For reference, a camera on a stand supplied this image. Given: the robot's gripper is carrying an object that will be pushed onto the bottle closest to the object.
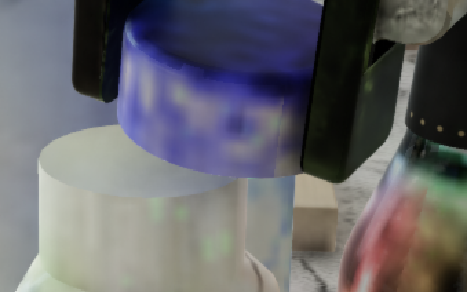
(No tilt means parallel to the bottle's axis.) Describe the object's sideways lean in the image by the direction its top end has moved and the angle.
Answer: Right, 3.8°

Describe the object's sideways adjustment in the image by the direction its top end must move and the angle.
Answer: Left, 3.8°

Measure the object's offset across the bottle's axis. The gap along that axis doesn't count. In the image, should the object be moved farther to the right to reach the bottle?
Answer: No

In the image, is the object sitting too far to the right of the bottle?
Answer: Yes

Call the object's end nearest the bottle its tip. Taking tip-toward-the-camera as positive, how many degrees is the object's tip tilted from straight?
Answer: -6.7 degrees

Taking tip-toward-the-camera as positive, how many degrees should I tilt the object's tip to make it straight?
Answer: 6.7 degrees

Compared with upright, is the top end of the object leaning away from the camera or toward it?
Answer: toward

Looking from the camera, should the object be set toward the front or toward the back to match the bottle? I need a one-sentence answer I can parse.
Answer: It should be set toward the back.
